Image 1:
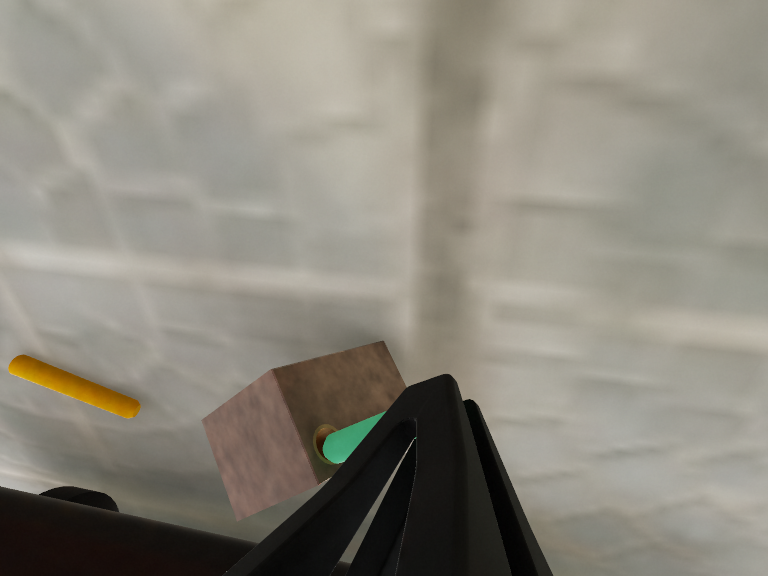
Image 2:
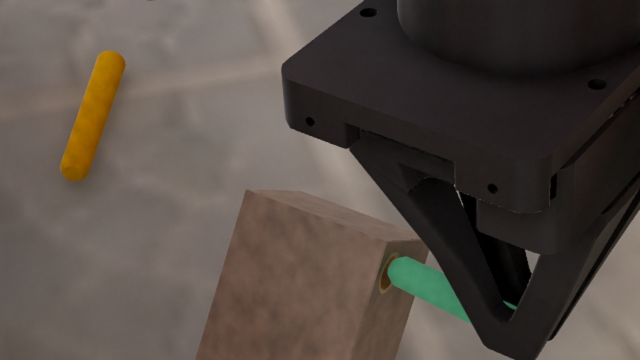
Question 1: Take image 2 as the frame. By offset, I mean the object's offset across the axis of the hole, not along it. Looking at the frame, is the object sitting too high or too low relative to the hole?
Too high
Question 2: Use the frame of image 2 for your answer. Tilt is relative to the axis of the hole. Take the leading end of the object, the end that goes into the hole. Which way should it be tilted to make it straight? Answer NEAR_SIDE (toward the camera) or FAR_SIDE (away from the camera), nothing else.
NEAR_SIDE
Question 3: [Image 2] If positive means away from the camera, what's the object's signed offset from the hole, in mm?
-2.0 mm
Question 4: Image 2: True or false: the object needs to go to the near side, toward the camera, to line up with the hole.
False
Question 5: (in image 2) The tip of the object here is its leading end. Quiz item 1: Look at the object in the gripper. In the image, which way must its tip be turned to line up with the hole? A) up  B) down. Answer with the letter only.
B
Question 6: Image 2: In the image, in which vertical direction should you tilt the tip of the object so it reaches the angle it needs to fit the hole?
Down
